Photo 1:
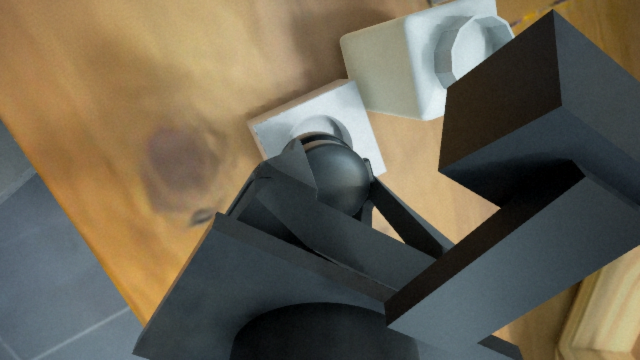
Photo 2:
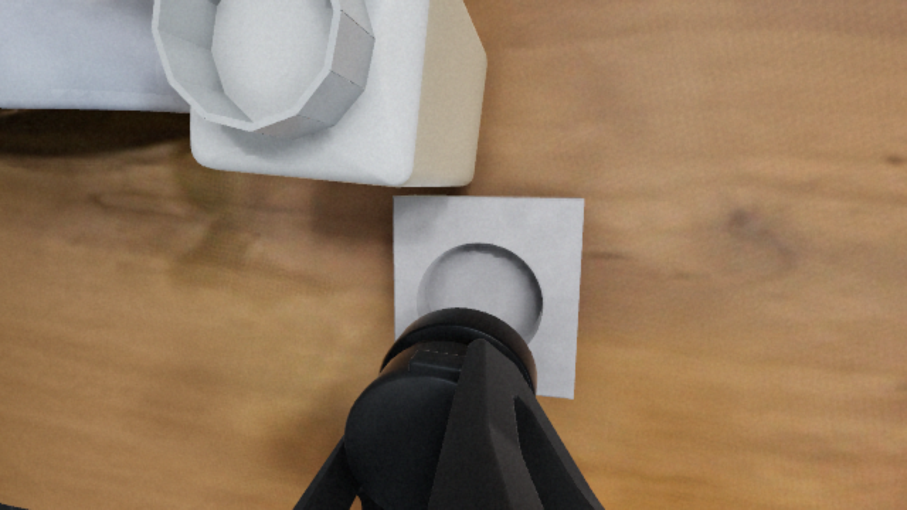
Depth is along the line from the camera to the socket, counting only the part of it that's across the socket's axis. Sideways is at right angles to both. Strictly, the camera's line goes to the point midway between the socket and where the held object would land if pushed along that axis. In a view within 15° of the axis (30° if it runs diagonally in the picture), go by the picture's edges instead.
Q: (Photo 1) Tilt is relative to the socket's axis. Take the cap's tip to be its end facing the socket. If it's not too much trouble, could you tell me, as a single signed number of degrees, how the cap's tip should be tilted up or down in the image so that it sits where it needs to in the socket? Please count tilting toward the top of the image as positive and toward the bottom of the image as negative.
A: -6°
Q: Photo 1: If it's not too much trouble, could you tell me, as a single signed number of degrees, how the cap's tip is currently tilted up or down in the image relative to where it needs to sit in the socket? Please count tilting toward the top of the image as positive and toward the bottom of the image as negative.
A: +6°
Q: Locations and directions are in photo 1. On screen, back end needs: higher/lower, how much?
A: Higher, 6°
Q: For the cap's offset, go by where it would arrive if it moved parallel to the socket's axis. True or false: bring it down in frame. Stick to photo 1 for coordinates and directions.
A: False
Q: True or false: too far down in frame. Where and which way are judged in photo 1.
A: True
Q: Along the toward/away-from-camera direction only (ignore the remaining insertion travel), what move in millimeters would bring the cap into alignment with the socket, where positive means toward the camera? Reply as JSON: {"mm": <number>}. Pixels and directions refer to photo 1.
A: {"mm": -7.8}
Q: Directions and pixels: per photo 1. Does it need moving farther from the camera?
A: Yes.
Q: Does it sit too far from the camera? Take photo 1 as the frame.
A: No.
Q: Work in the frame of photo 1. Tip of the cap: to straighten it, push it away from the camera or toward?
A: Toward
